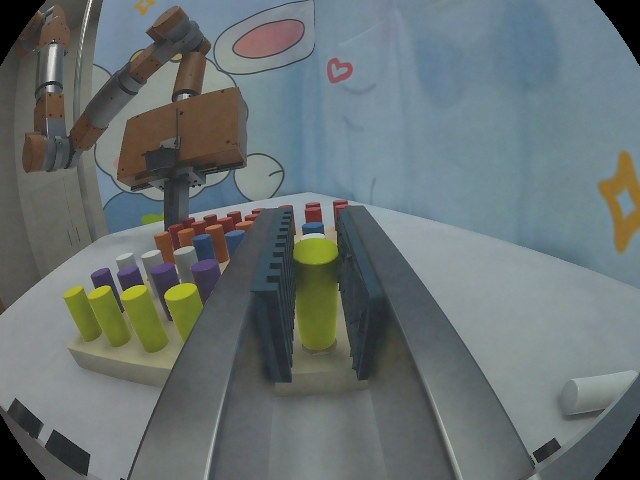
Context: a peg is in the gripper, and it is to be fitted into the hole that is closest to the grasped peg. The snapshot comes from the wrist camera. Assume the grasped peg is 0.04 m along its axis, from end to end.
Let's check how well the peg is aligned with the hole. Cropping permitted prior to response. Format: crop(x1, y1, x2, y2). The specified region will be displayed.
crop(210, 190, 390, 370)
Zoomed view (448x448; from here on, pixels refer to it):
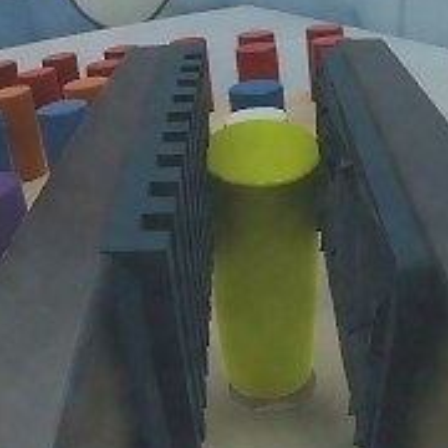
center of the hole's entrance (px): (272, 381)
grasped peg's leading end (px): (267, 362)
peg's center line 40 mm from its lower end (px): (260, 150)
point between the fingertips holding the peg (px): (259, 134)
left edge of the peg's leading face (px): (222, 366)
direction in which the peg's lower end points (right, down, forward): [0.01, 0.86, 0.51]
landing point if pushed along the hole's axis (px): (270, 387)
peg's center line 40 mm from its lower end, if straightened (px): (238, 121)
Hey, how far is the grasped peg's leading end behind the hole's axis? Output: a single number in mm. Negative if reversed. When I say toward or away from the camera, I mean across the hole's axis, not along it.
-1.5
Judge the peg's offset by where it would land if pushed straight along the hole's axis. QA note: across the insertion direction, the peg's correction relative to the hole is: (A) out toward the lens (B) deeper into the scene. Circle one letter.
B
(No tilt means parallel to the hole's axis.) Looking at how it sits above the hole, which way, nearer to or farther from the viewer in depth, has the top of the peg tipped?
Toward the viewer
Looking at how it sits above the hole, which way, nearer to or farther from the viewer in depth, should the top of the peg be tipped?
Away from the viewer
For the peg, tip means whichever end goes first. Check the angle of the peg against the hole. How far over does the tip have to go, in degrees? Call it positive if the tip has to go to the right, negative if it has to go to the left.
+3°
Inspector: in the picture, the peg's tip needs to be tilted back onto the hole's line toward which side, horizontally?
Right
